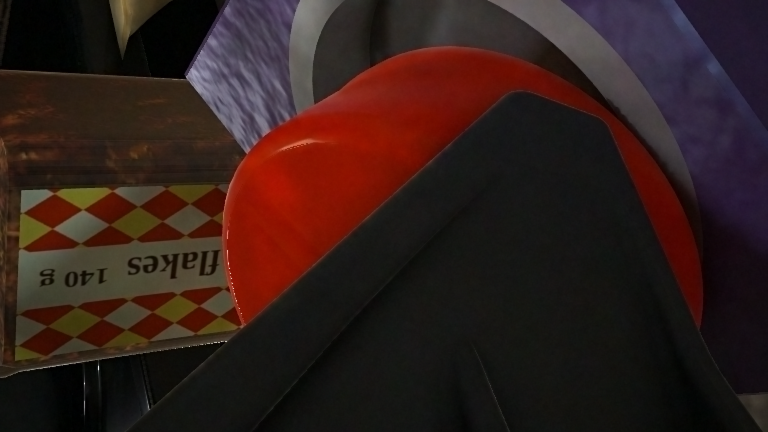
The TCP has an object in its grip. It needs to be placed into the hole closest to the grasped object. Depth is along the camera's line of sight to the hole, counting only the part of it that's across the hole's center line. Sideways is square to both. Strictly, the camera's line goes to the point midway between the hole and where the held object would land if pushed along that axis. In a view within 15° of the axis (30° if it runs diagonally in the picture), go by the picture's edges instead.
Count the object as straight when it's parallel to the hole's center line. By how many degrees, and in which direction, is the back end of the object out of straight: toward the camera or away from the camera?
13°, toward the camera
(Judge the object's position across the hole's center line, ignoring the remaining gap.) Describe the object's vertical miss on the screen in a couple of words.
Too far down
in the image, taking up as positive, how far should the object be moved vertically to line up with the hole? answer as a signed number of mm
+9.2 mm
